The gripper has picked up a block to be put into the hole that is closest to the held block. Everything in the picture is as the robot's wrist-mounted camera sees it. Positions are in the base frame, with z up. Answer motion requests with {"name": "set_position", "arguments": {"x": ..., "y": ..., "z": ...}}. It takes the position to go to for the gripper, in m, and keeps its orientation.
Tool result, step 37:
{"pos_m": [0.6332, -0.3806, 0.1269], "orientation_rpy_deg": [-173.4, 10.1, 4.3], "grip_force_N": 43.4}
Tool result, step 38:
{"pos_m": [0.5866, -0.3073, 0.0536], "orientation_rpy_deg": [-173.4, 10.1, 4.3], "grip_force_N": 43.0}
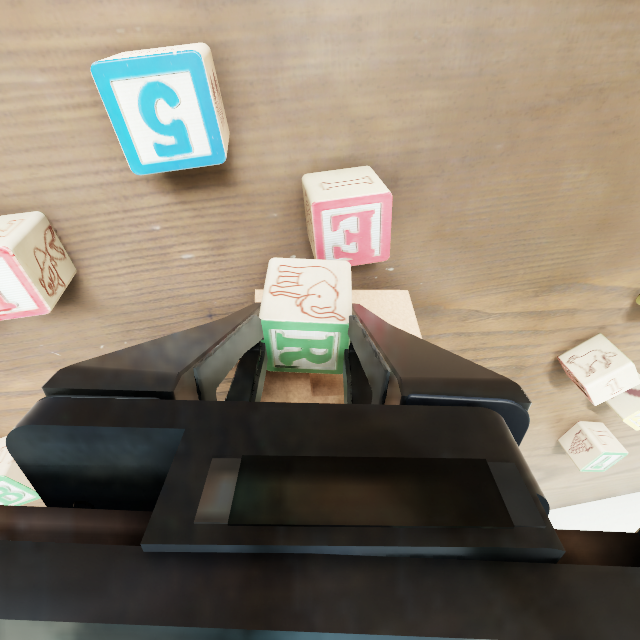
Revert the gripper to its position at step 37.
{"name": "set_position", "arguments": {"x": 0.6332, "y": -0.3806, "z": 0.1269}}
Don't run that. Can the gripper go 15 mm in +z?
{"name": "set_position", "arguments": {"x": 0.5866, "y": -0.3073, "z": 0.0686}}
